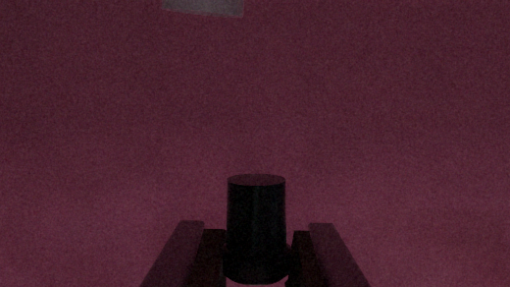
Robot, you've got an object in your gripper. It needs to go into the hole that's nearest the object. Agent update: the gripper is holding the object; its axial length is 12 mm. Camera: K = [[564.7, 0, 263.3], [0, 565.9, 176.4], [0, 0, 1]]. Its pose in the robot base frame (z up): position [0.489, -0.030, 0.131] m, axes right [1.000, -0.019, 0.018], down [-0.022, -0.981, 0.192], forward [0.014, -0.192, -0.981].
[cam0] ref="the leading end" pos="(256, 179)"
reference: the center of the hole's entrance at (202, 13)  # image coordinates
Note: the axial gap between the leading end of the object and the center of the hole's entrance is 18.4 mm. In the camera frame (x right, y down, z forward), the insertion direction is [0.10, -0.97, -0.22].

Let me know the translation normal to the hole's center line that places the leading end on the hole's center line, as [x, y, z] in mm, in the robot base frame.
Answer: [-8.1, 1.1, -3.8]
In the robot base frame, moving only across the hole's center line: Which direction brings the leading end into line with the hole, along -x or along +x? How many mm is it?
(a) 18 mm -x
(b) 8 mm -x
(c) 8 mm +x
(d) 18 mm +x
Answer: b
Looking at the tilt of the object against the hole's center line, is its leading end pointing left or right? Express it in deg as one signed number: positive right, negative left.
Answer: -5
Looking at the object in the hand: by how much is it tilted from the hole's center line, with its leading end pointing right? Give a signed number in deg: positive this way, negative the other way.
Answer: -5
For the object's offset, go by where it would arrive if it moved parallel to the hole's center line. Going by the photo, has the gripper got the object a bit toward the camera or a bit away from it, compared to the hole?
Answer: A bit toward the camera, 4 mm.
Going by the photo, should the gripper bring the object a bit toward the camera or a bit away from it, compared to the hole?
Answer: A bit away from the camera, 4 mm.
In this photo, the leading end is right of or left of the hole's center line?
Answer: right
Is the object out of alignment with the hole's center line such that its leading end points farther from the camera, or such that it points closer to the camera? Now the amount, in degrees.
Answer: farther, 1 degree
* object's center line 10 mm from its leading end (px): (256, 259)
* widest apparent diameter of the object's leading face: 60 px
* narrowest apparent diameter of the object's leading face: 12 px
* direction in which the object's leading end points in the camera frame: [0.00, -0.98, -0.20]
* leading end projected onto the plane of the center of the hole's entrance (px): (272, 18)
